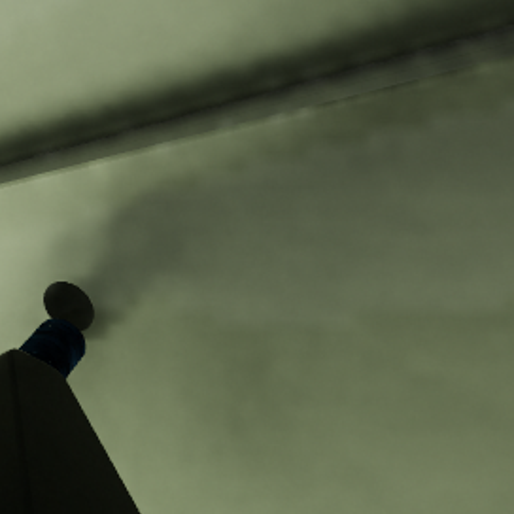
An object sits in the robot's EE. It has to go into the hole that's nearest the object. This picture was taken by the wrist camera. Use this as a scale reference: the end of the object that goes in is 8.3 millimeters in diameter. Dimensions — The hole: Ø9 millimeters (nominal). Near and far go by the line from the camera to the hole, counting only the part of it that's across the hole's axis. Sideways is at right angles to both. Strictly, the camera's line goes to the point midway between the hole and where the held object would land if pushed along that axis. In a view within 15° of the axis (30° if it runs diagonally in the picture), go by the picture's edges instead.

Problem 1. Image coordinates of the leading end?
[62, 339]
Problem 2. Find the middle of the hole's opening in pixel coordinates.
[68, 306]
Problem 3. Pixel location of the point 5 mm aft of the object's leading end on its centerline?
[49, 355]
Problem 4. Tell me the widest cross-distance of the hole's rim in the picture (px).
56
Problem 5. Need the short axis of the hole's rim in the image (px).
41
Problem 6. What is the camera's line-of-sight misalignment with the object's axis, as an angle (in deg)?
39
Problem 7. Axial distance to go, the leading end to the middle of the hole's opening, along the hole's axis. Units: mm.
3.5 mm
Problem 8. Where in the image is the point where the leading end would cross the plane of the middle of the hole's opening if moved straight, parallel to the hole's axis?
[72, 328]
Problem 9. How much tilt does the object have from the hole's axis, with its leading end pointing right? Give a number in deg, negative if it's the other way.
-1
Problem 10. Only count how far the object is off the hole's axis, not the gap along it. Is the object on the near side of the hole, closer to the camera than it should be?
No
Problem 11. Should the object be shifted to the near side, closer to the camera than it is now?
Yes
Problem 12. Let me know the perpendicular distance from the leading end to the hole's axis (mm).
4.1
